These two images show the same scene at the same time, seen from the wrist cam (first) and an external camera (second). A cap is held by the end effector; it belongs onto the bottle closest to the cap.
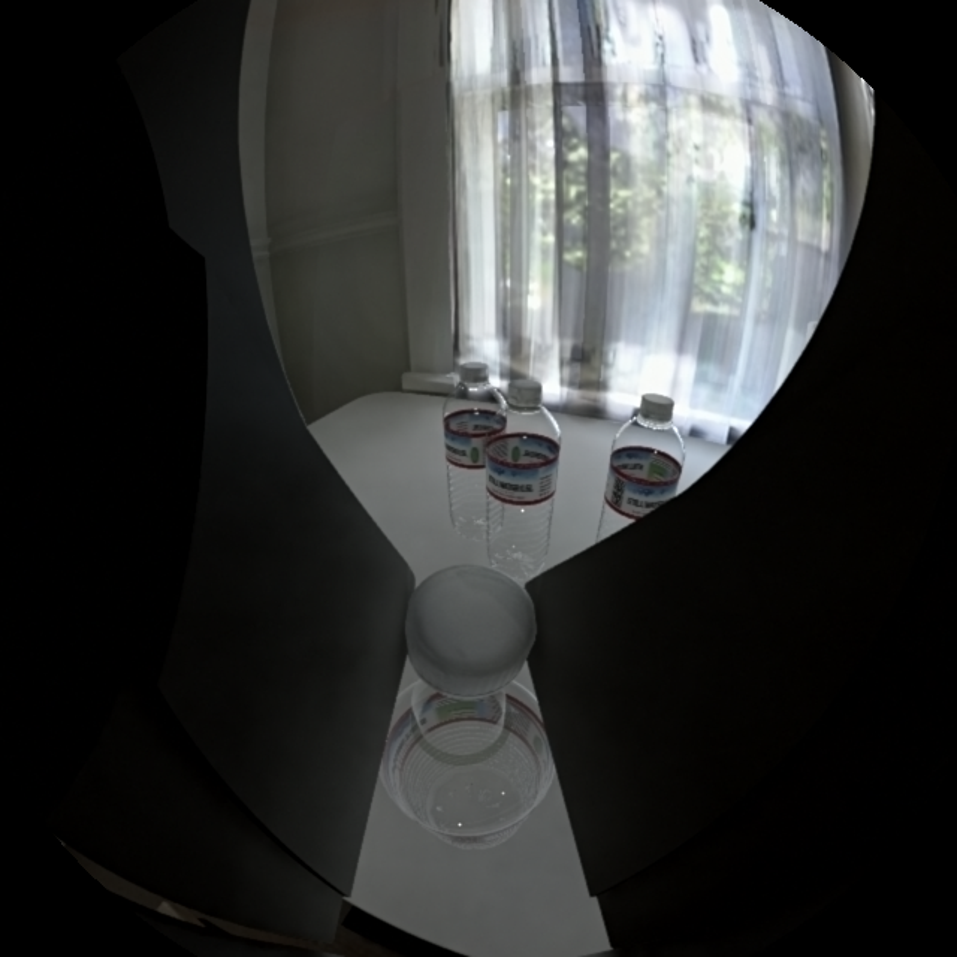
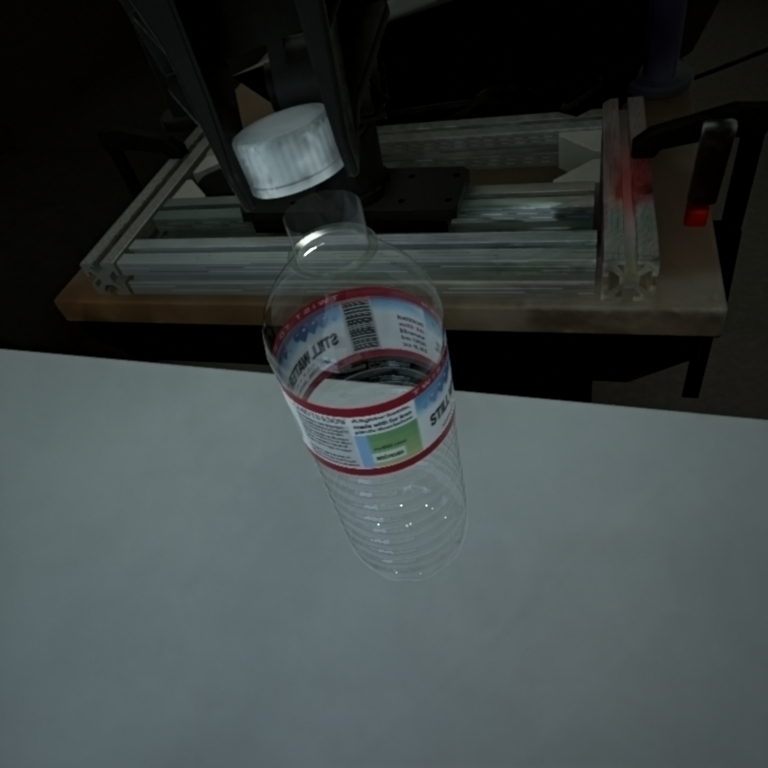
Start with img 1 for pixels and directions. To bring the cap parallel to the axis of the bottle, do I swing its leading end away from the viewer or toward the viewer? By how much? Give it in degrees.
toward, 9°
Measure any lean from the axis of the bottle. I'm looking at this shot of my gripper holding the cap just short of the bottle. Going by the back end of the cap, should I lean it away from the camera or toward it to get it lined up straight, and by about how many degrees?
Away from the camera, 9°
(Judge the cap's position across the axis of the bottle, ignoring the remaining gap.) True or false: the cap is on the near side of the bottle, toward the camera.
False
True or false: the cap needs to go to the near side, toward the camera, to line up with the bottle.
True
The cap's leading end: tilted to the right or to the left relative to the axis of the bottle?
left
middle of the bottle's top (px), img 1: (461, 717)
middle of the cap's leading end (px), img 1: (467, 643)
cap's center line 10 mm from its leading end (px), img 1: (470, 623)
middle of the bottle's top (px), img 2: (332, 247)
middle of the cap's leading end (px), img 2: (299, 173)
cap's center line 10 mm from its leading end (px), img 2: (285, 138)
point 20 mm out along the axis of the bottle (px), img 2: (316, 191)
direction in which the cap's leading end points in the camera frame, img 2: [0.30, 0.75, 0.59]
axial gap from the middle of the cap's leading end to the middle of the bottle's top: 0.0299 m
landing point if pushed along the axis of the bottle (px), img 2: (324, 261)
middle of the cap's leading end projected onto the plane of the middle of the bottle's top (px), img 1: (470, 696)
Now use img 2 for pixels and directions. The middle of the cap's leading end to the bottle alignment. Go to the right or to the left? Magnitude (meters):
right, 0.0034 m
